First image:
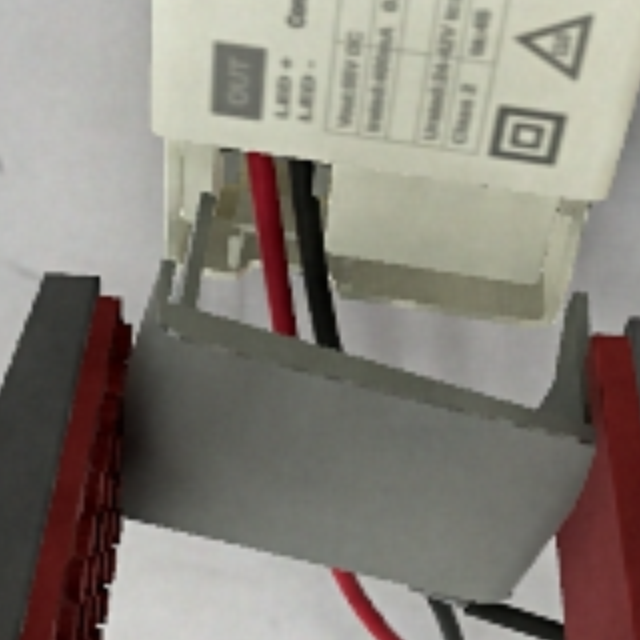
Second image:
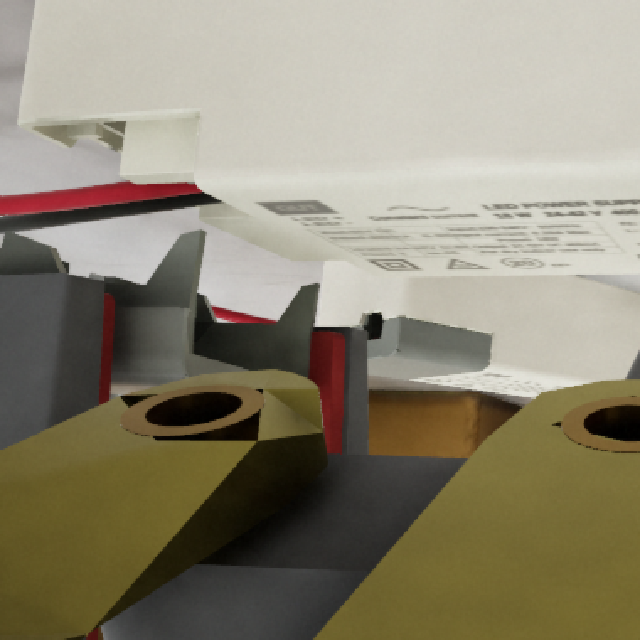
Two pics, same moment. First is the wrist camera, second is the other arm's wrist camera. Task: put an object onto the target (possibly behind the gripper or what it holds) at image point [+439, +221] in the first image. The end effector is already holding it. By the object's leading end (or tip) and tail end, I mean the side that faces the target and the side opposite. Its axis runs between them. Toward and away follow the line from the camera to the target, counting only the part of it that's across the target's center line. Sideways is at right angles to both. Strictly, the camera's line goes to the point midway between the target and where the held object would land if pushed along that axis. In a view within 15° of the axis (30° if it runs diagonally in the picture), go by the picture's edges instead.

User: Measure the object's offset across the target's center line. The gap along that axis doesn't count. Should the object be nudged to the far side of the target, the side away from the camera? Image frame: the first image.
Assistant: No
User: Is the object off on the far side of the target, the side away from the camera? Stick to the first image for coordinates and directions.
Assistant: Yes
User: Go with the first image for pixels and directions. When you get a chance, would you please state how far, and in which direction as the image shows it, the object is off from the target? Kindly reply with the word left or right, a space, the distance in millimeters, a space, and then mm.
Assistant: left 6.0 mm
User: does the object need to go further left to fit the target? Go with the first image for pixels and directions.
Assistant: no
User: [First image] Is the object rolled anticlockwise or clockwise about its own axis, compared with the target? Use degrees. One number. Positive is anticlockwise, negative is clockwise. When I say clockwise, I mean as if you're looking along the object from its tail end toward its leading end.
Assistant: -12
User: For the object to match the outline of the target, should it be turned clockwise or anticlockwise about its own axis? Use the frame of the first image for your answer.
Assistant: anticlockwise
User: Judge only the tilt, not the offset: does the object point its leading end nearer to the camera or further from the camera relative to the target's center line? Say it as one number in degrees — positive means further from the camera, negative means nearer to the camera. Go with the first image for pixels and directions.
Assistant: 0
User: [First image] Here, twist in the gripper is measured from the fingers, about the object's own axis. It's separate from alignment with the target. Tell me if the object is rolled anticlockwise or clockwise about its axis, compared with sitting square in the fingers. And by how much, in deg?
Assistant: clockwise, 13°
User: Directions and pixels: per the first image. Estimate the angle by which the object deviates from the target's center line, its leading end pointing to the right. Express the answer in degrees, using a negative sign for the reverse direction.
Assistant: -4
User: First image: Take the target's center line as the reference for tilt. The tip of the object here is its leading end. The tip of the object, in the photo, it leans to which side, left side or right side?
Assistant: left
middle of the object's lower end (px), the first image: (359, 323)
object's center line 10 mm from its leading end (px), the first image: (355, 407)
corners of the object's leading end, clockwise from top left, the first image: (202, 191), (588, 294), (497, 439), (147, 350)
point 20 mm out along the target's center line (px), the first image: (421, 392)
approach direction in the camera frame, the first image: [0.15, -0.64, 0.75]
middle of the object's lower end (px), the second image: (185, 258)
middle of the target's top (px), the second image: (288, 241)
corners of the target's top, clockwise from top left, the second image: (193, 219), (285, 216), (372, 260), (291, 262)
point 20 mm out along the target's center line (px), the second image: (272, 392)
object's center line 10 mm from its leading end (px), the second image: (179, 336)
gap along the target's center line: 3.6 mm
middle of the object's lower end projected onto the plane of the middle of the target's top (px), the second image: (188, 231)
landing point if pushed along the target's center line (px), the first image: (363, 295)
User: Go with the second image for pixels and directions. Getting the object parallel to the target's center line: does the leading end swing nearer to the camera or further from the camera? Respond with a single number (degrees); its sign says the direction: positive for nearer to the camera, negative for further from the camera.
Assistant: -3
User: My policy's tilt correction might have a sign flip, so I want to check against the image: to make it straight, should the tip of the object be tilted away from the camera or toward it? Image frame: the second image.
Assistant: The tip should be tilted away from the camera.
